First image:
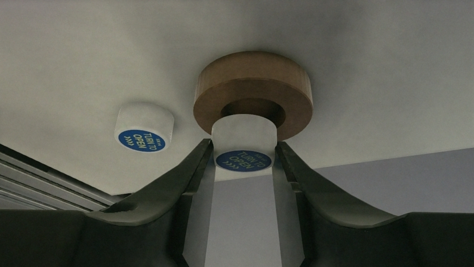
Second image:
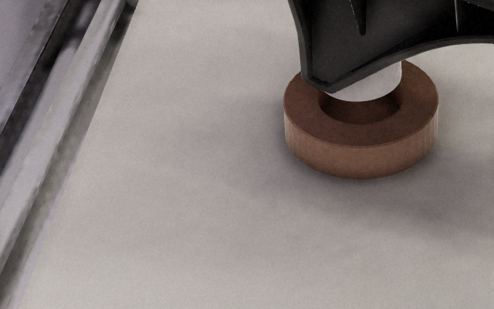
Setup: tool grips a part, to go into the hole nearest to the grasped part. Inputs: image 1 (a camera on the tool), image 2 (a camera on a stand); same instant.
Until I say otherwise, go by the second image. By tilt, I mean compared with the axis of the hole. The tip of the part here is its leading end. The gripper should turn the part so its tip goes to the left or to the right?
So the tip goes to the left.
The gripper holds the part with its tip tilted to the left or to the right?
The tip is tilted to the right.
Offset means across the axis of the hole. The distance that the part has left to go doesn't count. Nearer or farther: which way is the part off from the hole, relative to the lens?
Farther
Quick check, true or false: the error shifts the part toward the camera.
False
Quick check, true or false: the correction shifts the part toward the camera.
True
